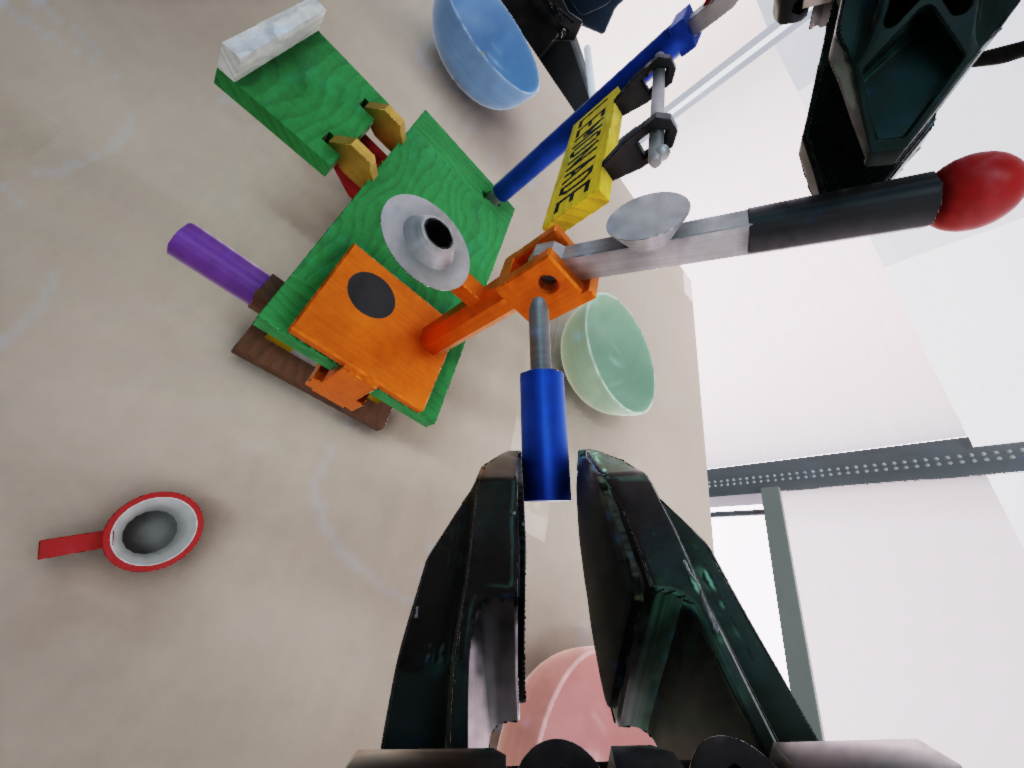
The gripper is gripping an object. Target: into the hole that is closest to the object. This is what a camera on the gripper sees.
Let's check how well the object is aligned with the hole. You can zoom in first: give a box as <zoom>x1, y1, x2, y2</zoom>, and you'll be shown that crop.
<zoom>430, 190, 640, 400</zoom>
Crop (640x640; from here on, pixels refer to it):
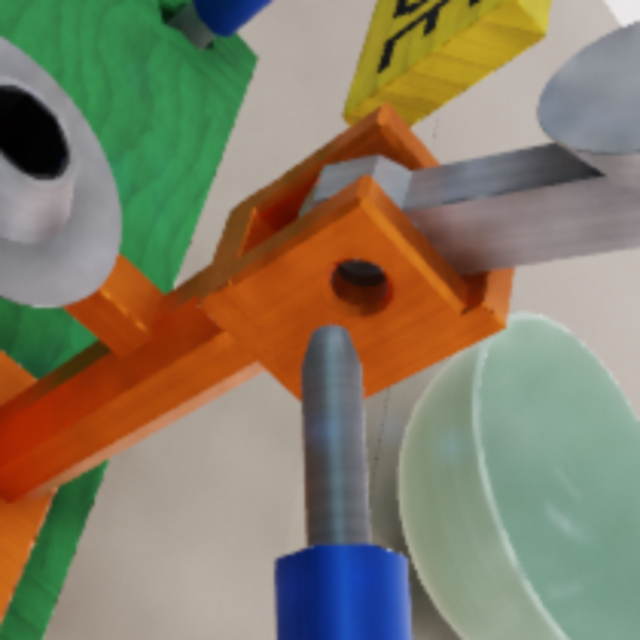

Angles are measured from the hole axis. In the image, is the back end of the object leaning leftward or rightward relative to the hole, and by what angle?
Rightward, 15.3°

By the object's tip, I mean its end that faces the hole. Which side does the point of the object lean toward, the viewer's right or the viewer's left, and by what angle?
The viewer's left, 15.3°

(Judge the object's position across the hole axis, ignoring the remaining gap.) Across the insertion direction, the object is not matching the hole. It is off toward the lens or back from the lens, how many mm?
Toward the lens, 8.1 mm.

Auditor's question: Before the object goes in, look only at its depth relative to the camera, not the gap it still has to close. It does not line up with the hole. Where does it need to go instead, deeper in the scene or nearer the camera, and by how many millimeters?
Deeper in the scene, 8.1 mm

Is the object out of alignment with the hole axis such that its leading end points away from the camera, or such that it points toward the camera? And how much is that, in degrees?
toward, 14.9 degrees

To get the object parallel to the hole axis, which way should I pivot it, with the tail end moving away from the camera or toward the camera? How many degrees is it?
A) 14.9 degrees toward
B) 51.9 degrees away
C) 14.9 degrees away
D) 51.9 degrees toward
A
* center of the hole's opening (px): x=357, y=287
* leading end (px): x=329, y=332
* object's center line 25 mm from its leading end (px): x=339, y=571
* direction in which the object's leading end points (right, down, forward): [-0.02, -0.95, 0.31]
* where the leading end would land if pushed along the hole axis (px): x=358, y=226
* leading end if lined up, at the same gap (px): x=330, y=392
